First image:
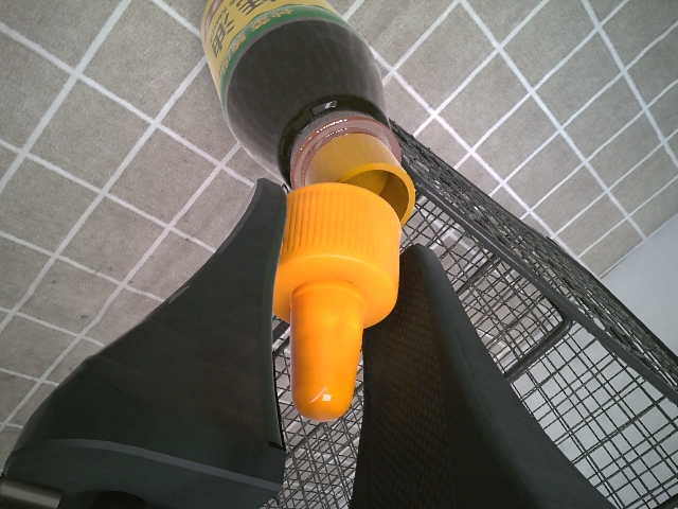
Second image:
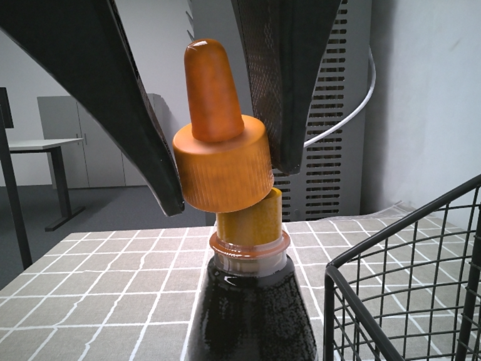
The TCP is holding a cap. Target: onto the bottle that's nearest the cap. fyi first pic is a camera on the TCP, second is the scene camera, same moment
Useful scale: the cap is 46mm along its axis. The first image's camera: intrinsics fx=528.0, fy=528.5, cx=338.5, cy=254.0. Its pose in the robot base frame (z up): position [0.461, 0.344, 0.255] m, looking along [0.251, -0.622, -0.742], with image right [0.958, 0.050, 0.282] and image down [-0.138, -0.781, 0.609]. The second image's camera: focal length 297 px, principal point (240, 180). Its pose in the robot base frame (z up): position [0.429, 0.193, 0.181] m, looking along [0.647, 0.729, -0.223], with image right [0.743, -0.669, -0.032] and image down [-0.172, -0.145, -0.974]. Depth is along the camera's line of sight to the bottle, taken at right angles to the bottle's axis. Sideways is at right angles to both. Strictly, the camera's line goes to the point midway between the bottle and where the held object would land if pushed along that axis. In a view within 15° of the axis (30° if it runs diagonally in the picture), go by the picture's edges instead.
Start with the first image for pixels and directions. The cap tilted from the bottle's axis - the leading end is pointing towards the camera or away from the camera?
Towards

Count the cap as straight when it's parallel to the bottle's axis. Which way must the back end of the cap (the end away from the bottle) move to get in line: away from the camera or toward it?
Toward it

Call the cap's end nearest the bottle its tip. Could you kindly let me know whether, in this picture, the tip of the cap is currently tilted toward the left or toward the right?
The tip is tilted toward the right.

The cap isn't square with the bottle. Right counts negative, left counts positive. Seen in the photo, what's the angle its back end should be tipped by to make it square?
-21°

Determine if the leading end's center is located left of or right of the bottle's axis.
Left

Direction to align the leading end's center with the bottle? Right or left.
Right
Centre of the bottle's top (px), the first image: (368, 207)
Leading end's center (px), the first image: (333, 230)
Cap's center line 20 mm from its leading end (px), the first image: (329, 299)
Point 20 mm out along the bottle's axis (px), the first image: (398, 256)
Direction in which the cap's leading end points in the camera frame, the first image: [0.04, -0.77, 0.64]
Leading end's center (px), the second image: (228, 183)
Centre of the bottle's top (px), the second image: (248, 192)
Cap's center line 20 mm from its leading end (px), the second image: (218, 130)
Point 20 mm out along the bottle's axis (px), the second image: (246, 139)
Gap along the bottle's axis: 5.8 mm
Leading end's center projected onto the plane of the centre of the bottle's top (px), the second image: (228, 199)
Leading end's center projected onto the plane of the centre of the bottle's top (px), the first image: (327, 217)

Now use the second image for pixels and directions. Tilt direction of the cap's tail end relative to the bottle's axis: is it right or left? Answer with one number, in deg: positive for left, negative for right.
5

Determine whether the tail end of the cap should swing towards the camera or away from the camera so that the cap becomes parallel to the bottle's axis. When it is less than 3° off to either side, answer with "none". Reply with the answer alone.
Away

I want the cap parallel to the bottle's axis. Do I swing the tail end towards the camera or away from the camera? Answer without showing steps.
Away
